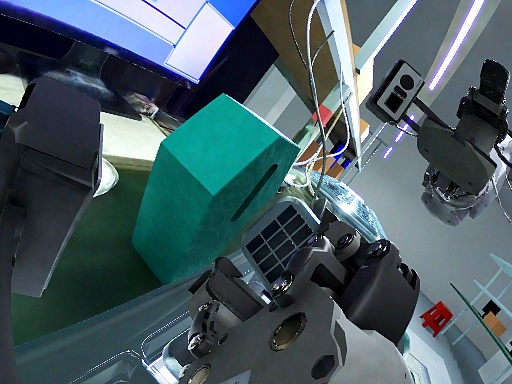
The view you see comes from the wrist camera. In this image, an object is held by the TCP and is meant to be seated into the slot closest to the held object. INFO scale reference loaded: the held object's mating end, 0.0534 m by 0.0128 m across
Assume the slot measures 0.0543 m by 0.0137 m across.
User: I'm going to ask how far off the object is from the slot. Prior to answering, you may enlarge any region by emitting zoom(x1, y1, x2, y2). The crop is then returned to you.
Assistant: zoom(190, 130, 320, 260)
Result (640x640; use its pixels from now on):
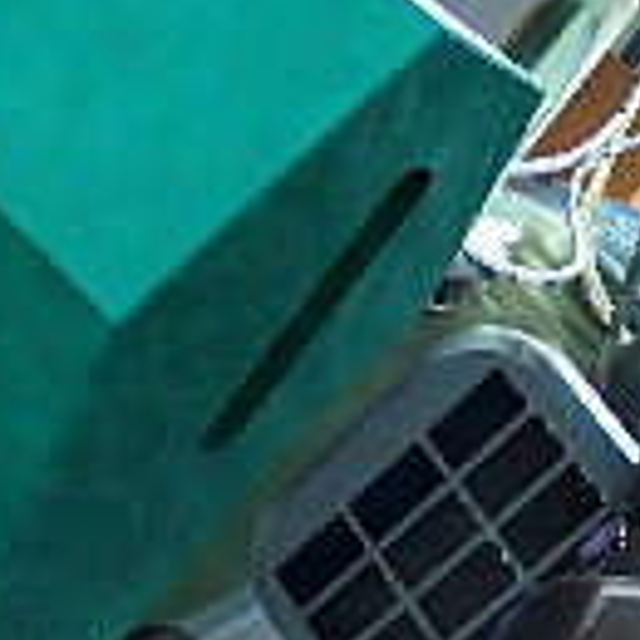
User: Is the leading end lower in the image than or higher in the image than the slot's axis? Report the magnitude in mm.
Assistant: Lower, 5.8 mm
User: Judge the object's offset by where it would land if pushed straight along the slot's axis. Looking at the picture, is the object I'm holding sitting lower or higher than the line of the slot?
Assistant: lower
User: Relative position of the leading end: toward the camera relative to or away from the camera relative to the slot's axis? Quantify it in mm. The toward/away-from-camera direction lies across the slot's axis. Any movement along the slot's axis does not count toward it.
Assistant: Unclear from this view: somewhere between 10.0 mm toward and 1.0 mm away. A closer look or another angle would help.
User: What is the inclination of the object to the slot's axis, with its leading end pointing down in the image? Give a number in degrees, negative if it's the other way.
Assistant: -10.2
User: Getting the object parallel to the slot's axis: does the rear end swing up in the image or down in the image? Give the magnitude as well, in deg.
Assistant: Up, 10.2°
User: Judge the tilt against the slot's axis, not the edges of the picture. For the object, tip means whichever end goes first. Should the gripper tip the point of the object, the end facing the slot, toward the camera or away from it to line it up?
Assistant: Toward the camera
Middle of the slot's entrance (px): (311, 317)
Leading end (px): (365, 423)
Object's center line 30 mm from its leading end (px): (490, 596)
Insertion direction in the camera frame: [-0.71, -0.64, 0.29]
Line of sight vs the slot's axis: 73.0°
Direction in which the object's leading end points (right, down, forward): [-0.52, -0.71, 0.48]
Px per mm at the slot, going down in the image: 6.9
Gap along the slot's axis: 17.6 mm
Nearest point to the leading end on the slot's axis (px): (399, 397)
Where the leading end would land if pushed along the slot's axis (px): (276, 340)
